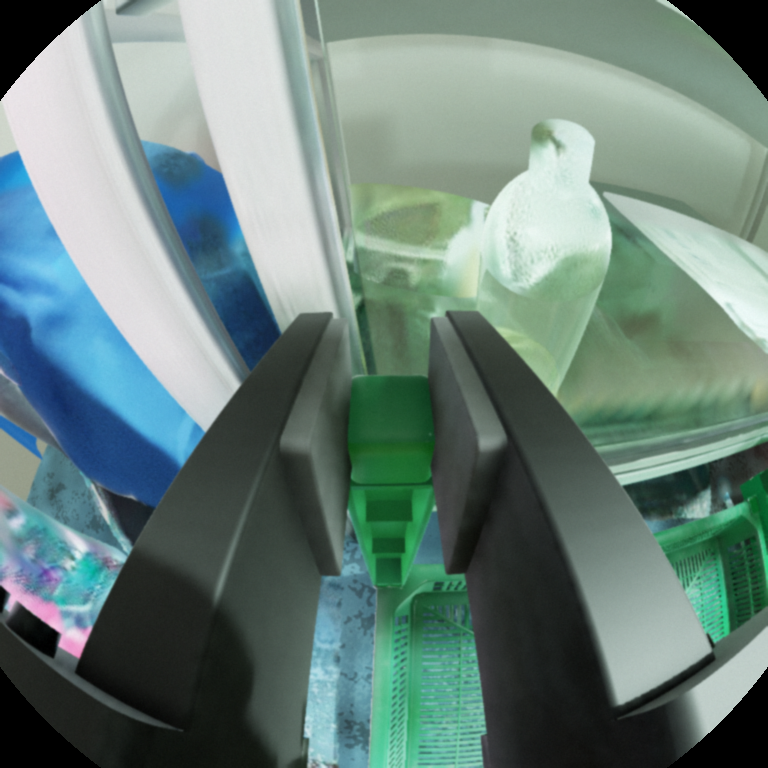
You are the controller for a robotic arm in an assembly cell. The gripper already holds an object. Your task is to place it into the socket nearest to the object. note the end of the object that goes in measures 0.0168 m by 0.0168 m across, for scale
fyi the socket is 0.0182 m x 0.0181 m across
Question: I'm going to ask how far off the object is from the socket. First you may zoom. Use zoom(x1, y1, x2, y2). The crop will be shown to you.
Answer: zoom(340, 530, 440, 630)
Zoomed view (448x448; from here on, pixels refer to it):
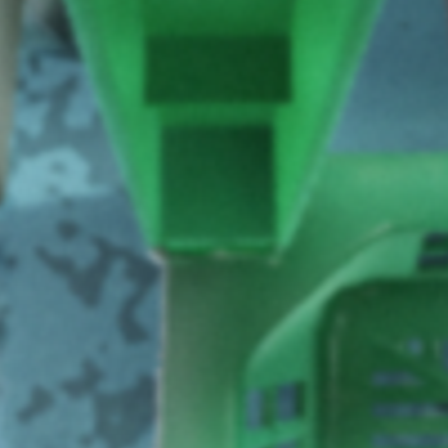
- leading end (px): [217, 198]
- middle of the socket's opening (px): [218, 200]
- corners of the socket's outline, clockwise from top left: [165, 145], [276, 148], [273, 255], [159, 251]
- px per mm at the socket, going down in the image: 5.9

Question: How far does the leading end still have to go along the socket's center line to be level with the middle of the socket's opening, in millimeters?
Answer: Can't tell exactly when looking along the axis: about 0 to 8 mm. A side view would help.
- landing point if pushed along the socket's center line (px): [217, 199]

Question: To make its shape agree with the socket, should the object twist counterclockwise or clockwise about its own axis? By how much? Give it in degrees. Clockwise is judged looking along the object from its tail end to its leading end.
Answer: clockwise, 3°

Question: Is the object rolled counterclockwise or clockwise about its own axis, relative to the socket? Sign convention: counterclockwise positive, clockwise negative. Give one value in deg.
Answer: 3

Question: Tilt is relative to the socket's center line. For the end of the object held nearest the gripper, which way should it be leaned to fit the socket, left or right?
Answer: left

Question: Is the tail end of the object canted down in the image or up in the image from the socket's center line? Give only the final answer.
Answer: up

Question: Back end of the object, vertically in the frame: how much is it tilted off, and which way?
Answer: 4°, up
